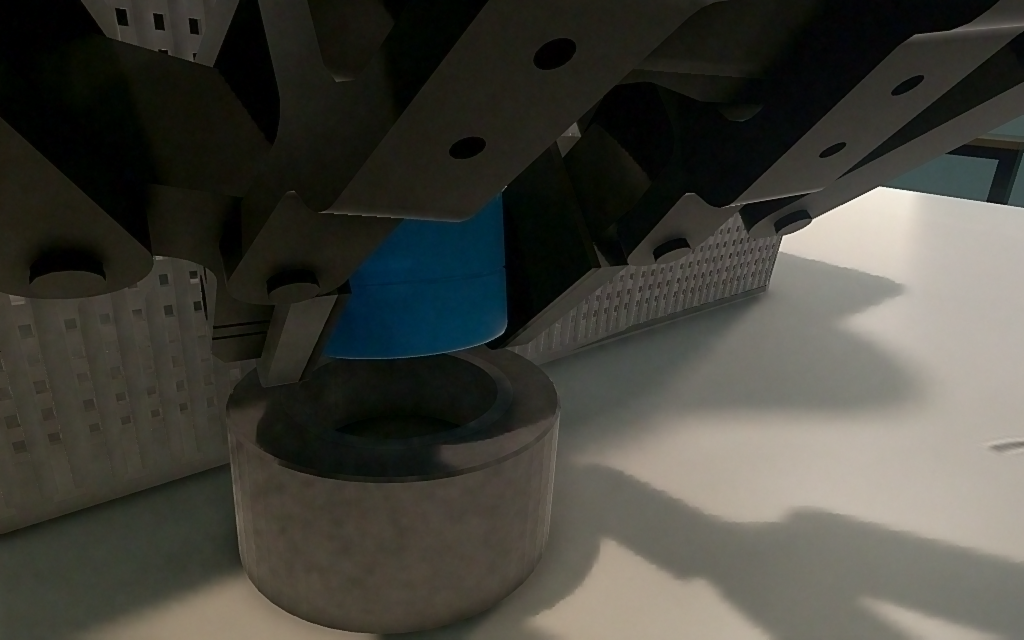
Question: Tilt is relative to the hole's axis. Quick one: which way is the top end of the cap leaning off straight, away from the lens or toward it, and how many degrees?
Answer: Away from the lens, 11°

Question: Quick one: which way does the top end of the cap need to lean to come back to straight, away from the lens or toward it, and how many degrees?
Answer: Toward the lens, 11°

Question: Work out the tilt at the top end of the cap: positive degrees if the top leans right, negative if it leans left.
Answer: -5°

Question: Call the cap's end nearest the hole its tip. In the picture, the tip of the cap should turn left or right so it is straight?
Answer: left

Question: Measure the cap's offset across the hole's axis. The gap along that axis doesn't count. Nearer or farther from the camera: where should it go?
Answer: farther

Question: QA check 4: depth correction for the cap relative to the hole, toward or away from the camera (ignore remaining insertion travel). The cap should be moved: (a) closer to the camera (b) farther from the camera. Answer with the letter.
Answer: b

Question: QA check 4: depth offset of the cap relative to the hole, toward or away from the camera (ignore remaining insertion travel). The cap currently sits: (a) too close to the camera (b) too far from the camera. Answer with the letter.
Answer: a

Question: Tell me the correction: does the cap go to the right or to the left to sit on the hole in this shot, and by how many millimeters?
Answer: To the left, 1.8 millimeters

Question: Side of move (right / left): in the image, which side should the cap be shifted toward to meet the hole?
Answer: Left

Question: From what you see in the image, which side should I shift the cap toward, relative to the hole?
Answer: The left
